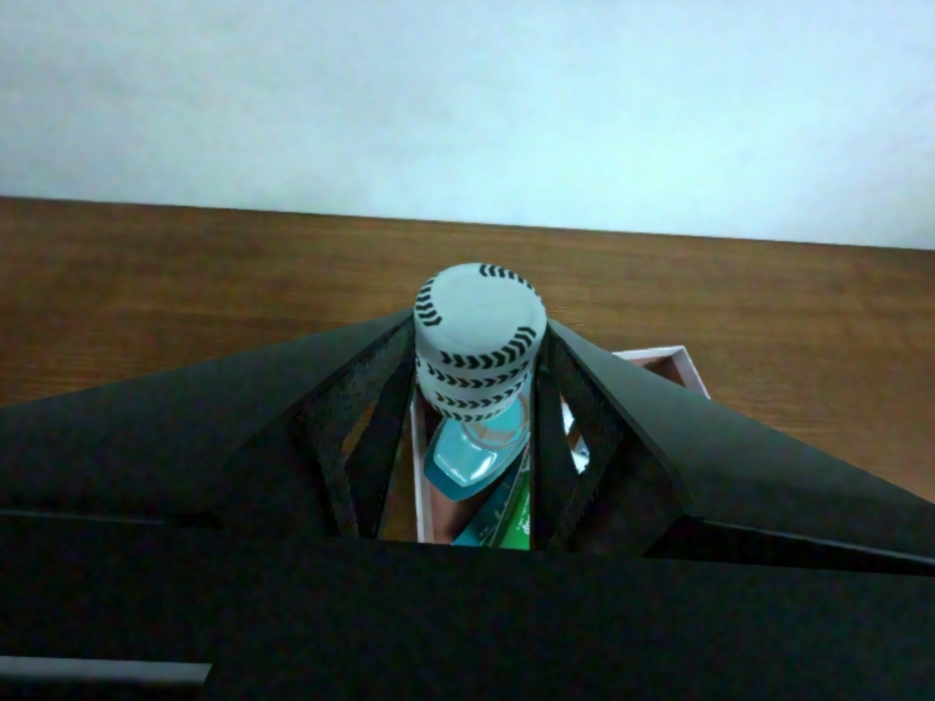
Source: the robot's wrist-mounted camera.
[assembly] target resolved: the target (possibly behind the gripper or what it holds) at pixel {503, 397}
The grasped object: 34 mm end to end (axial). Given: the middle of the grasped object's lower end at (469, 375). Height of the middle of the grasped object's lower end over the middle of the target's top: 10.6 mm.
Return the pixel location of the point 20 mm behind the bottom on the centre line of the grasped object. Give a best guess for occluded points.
(475, 340)
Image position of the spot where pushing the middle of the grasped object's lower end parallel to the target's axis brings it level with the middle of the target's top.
(468, 385)
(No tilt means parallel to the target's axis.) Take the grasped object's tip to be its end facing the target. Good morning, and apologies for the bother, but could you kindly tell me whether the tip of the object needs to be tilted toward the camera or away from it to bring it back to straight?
Away
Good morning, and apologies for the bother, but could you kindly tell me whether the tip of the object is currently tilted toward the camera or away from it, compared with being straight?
Toward
